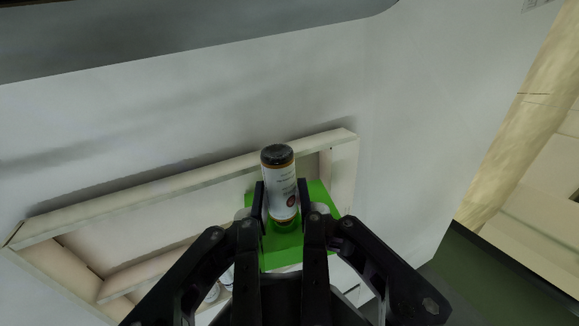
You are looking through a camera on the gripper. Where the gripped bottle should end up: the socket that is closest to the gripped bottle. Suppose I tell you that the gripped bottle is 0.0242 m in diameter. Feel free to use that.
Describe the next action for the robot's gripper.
Move the gripped bottle 2.5 mm away from the viewer. Then push it straight in.

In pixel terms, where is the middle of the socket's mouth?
(284, 220)

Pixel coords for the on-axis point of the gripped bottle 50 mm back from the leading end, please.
(279, 173)

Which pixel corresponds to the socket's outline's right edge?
(300, 217)

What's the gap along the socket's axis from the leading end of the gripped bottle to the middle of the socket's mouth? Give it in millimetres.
4.3 mm

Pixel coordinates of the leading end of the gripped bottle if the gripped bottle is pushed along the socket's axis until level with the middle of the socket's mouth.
(284, 222)

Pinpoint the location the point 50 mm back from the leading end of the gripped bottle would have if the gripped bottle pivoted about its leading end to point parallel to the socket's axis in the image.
(277, 174)
